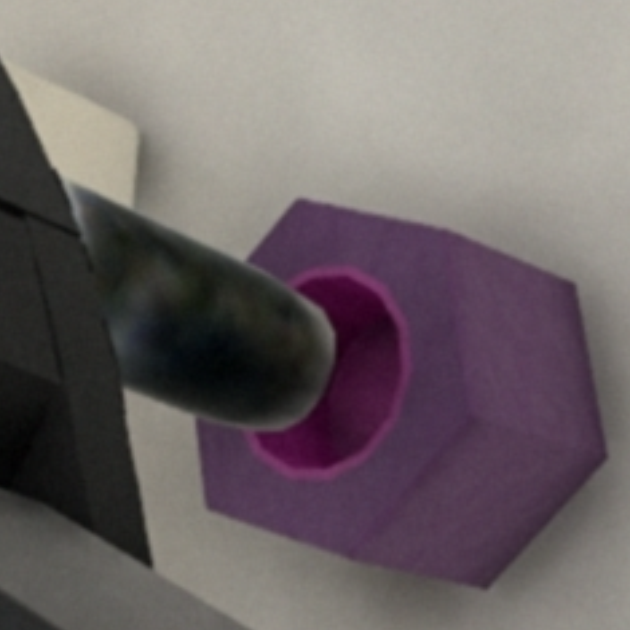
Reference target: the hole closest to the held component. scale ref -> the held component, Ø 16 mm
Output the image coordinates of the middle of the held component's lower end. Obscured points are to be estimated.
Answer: (287, 367)

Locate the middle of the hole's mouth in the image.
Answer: (319, 371)

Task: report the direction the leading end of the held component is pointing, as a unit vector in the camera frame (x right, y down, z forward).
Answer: [0.67, 0.30, 0.68]

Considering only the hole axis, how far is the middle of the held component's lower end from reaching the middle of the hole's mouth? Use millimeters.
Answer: 12 mm

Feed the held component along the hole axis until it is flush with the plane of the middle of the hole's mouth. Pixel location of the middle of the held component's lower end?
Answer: (356, 389)

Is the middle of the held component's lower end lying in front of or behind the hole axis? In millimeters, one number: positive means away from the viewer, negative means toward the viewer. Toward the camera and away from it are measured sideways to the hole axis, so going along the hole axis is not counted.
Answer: -5

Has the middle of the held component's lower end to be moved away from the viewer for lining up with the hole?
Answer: Yes

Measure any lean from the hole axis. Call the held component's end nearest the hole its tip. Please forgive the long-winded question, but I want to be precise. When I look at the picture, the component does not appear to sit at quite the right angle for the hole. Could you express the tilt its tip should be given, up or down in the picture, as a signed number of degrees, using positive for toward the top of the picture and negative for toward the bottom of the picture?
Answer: +4°

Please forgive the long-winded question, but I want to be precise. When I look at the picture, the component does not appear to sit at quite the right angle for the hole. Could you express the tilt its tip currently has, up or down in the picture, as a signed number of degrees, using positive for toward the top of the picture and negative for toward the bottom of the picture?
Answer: -4°

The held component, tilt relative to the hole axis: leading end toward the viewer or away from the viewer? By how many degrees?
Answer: Toward, 5°

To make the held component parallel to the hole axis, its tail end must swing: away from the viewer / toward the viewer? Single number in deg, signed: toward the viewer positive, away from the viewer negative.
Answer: +5
